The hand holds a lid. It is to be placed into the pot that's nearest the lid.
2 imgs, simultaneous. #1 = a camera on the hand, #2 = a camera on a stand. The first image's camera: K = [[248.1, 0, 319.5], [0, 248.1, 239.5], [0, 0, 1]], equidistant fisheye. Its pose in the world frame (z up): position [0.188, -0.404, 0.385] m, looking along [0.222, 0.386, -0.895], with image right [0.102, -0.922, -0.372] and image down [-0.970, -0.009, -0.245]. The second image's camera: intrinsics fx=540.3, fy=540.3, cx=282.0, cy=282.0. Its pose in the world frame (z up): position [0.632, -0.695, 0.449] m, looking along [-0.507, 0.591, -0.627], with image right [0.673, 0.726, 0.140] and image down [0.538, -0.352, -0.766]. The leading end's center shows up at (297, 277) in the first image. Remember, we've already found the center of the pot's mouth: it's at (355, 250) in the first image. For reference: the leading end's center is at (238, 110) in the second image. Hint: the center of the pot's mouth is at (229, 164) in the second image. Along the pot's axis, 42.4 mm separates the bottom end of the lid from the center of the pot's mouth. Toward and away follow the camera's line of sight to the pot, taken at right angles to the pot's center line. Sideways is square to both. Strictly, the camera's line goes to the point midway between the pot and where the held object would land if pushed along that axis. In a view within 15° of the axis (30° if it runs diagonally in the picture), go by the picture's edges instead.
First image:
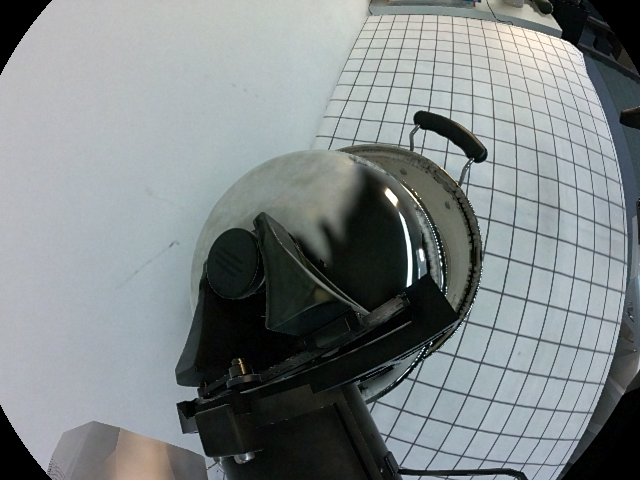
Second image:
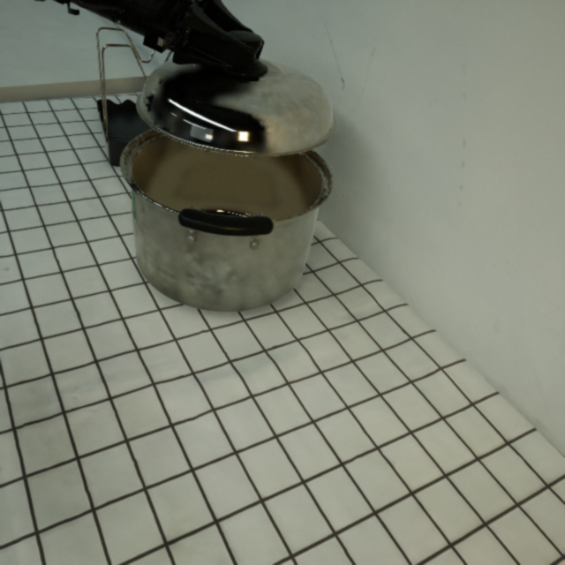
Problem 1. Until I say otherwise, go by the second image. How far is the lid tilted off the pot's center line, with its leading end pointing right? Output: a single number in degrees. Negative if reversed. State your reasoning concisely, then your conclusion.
Leading end at (238, 110)
50 mm back along its center line: (242, 63)
If it were straight, that would be at (243, 63)
The difference has a component of 0.4 px left
At about 0.98 px/mm, that's 0.4 / 0.98 = 0.4 mm
Its tail end leans asin(0.4 / 50) = 0° that way
So: 0
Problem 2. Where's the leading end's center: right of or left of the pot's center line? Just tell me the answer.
right
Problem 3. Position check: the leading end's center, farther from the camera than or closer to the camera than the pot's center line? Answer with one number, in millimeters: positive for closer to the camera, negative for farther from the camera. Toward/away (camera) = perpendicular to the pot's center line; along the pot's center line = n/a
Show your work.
The second image: leading end at (238, 110), pot at (229, 164)
The first image: leading end at (297, 277), pot at (355, 250)
Let g be the gap along the axis, d the offset away from the second image's camera, and s the offset to the right in the second image
s ≈ 4.2 mm
In the second image it looks 58.3 mm out along the axis: 0.89 g + 0.46 d = 58.3
In the first image it looks 44.6 mm across the axis (down is positive): 1.0 d - 0.05 s = 44.6
Solving: g = 42.3 mm, d = 44.8 mm
So: -44.8
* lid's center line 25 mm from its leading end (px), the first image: (281, 273)
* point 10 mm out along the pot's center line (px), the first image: (353, 247)
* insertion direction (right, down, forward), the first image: [0.37, 0.24, 0.90]
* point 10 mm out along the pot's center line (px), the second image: (230, 155)
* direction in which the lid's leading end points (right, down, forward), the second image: [-0.13, 0.77, 0.63]
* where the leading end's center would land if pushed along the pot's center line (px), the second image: (235, 146)
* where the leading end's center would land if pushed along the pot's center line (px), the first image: (318, 282)
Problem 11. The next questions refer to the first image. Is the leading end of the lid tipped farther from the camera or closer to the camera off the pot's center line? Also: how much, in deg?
0°
